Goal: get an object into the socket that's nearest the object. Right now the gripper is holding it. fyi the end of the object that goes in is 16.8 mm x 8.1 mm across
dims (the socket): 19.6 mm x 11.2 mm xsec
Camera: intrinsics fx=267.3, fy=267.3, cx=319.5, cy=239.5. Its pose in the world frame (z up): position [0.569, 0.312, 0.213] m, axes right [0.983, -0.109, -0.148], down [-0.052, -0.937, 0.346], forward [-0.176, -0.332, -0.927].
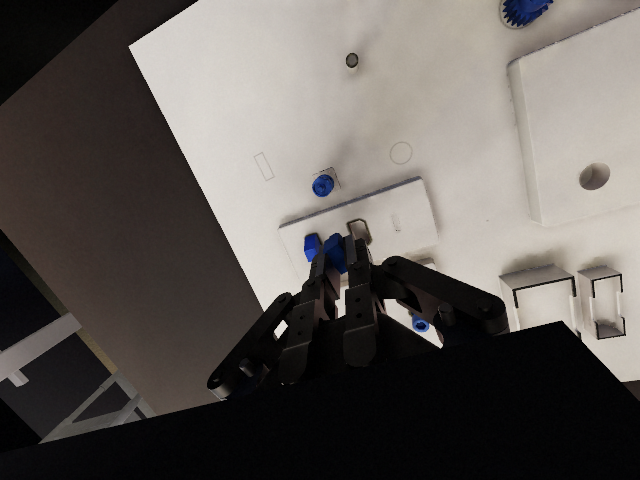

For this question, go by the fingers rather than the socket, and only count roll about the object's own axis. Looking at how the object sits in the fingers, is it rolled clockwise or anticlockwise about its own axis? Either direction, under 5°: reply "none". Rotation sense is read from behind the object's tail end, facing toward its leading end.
anticlockwise

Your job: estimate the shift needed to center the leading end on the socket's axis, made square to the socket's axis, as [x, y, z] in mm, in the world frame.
[14.6, 2.1, 0.0]

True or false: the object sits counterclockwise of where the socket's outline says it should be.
True.

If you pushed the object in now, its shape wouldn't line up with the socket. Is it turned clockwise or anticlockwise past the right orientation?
It's turned anticlockwise past it.

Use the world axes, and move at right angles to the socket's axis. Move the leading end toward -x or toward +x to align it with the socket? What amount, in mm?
+x, 14.6 mm

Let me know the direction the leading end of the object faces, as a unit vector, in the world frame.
[-0.06, 0.12, -0.99]

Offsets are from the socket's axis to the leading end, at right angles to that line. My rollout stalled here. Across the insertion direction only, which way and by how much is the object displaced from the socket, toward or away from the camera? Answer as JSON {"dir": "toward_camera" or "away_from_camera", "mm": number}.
{"dir": "away_from_camera", "mm": 4.8}

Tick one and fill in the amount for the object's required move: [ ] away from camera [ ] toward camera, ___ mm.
Toward camera, 4.8 mm

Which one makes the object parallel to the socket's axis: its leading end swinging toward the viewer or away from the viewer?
away

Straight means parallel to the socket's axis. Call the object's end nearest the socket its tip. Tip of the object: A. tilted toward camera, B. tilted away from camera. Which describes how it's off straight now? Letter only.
A

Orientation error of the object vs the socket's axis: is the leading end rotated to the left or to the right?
left

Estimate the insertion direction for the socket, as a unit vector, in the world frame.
[0.00, 0.00, -1.00]

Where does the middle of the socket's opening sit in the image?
x=359, y=233

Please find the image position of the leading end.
x=340, y=242

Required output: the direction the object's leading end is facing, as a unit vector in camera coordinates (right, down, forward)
[0.07, -0.46, 0.89]

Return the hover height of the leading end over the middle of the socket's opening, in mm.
11.5 mm

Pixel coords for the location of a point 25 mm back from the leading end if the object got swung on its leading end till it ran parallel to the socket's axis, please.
x=337, y=255

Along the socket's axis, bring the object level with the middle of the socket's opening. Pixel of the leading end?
x=341, y=236
